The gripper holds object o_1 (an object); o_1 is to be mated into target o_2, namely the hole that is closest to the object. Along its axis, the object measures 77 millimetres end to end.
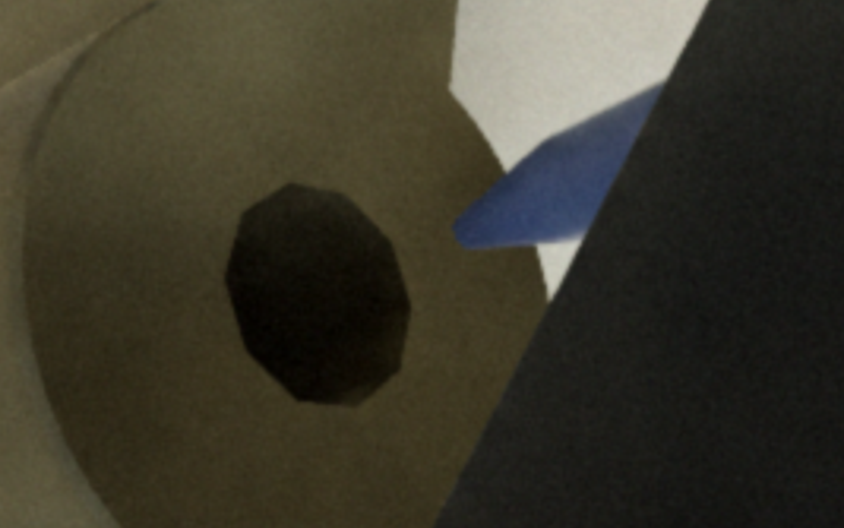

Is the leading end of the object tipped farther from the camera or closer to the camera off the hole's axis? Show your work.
Leading end at [465, 232]
10 mm back along its center line: [607, 170]
If it were straight, that would be at [599, 174]
The difference has a component of 9.0 px farther from the camera
At about 11.82 px/mm, that's 9.0 / 11.82 = 0.8 mm
Its back end leans asin(0.8 / 10) = 5° that way, so its leading end points closer to the camera
So: closer

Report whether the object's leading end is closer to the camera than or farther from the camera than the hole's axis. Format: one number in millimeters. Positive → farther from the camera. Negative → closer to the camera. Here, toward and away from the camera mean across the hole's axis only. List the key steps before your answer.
Leading end at [465, 232], hole at [322, 293]
Gap along the axis ≈ 5.5 mm
Pushed straight in, it lands at [397, 262]
Its miss has a component of 81.3 px farther from the camera
Scale that way ≈ 13.54 px/mm
Offset = 81.3 / 13.54 = 6.0 mm
So: +6.0
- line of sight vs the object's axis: 52°
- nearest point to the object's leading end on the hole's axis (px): [392, 263]
